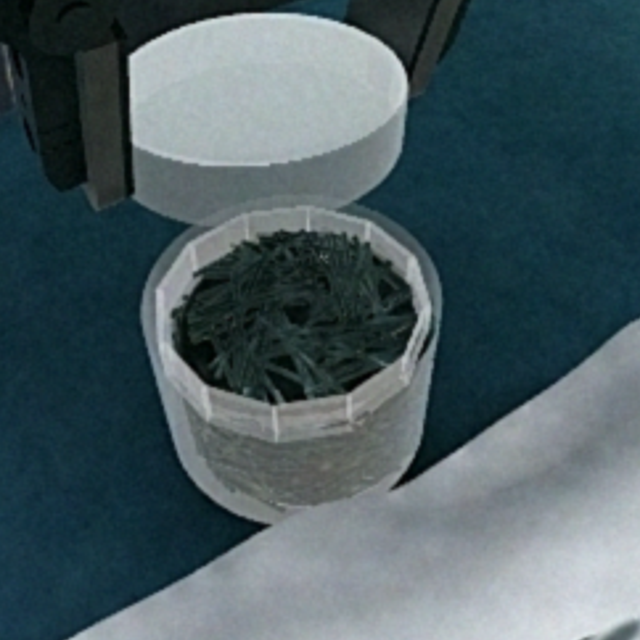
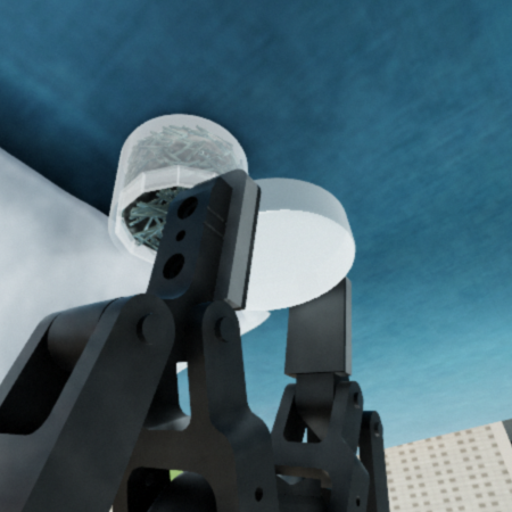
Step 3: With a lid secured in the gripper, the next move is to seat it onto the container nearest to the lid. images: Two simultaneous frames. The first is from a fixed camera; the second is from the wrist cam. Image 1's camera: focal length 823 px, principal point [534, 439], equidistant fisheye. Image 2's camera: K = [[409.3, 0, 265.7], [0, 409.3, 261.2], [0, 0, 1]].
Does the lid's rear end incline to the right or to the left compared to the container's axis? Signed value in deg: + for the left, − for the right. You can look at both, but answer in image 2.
-1
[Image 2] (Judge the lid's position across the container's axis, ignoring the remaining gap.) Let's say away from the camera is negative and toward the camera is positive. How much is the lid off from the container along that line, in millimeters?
+9.8 mm
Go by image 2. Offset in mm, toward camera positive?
9.8 mm
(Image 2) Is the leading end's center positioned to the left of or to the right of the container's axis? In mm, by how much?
Right, 29.0 mm
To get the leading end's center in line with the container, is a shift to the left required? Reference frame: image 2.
Yes
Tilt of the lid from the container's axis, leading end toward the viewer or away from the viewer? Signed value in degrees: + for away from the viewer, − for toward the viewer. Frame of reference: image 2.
0
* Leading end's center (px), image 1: [256, 133]
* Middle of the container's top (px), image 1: [291, 297]
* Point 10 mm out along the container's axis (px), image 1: [289, 254]
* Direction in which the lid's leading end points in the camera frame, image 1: [-0.19, 0.57, 0.80]
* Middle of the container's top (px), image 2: [183, 231]
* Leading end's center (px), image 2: [267, 239]
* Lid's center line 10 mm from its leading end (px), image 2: [270, 263]
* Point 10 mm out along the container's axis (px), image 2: [182, 253]
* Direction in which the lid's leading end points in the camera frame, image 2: [-0.12, -0.80, 0.59]
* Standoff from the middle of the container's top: 12.8 mm
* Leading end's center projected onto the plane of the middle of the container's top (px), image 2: [263, 211]
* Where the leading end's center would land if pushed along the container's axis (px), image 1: [258, 186]
